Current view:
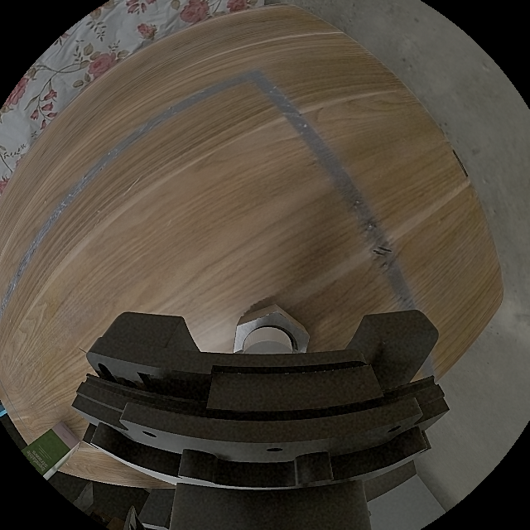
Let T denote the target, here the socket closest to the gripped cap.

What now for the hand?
Swing the gripped cap's back end 13° toward the viewer, pivoting on its leading end. Move the gripped cap 1.8 mm to the right and 5.8 mm away from the viewer. Then slide it straight in.
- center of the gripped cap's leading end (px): (267, 347)
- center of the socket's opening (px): (270, 351)
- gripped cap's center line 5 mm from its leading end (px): (267, 350)
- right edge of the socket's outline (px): (295, 349)
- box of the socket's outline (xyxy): [244, 327, 295, 372]
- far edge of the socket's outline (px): (271, 373)
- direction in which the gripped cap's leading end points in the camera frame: [-0.01, -0.22, 0.98]
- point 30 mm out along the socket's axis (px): (271, 367)
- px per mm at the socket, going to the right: 1.2
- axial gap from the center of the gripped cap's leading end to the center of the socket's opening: 5.5 mm
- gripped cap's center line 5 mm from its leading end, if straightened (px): (267, 349)
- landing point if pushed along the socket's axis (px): (267, 344)
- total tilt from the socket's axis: 13°
